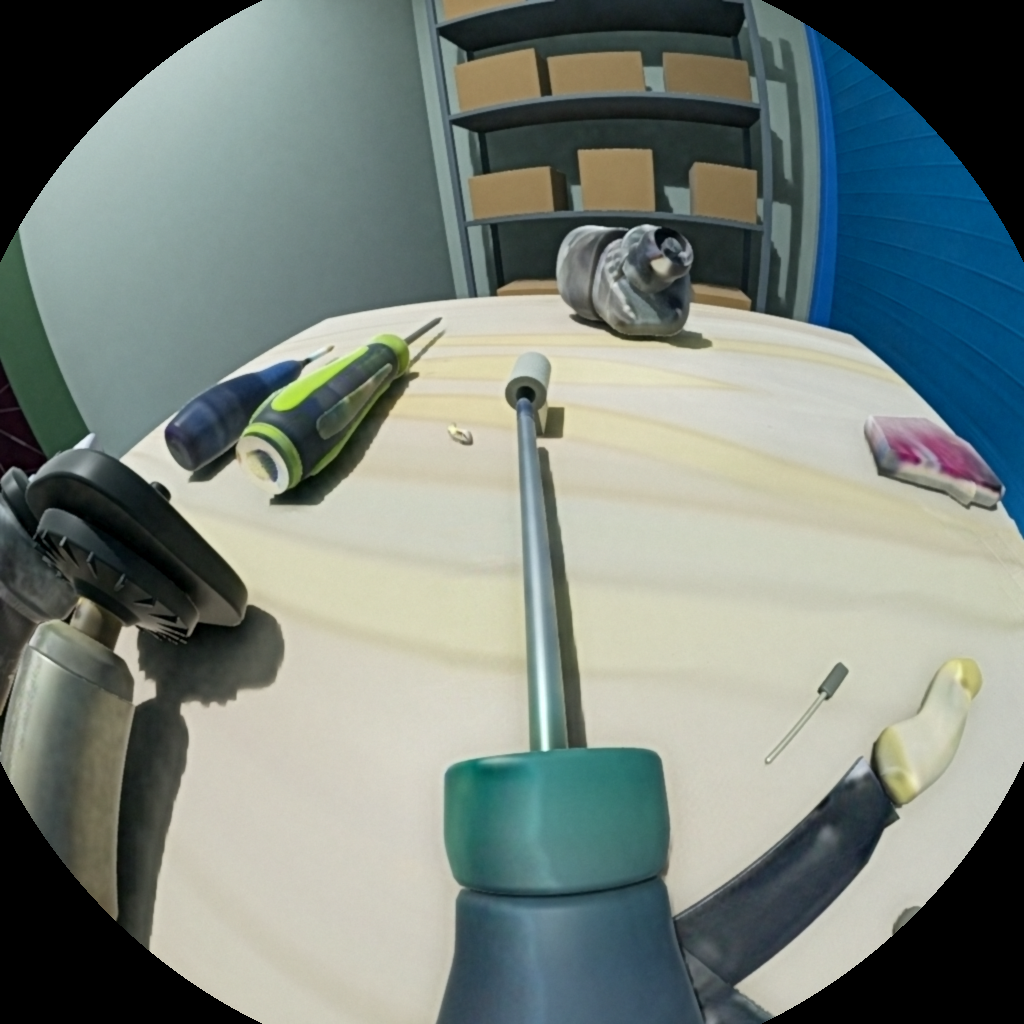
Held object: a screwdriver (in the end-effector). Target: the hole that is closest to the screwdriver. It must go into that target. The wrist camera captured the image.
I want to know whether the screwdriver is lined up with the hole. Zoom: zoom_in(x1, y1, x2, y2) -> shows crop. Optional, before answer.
zoom_in(460, 350, 560, 450)
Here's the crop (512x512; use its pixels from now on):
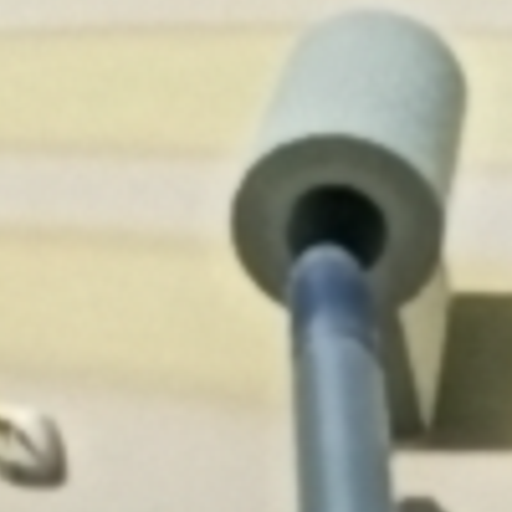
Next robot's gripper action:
Swing the screwdriver's rear end 9 deg left and 3 deg away from the camera, pivoting on its leading end. Then guide it straight in.
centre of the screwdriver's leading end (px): [325, 268]
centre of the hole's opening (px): [335, 231]
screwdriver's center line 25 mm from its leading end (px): [342, 461]
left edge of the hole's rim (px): [284, 216]
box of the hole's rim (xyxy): [283, 183, 388, 277]
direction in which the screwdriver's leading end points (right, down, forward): [-0.01, -0.67, 0.74]
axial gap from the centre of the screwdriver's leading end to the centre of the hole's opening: 5.8 mm
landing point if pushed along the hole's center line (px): [336, 231]
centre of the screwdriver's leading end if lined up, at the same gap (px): [325, 267]
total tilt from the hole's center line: 9 deg
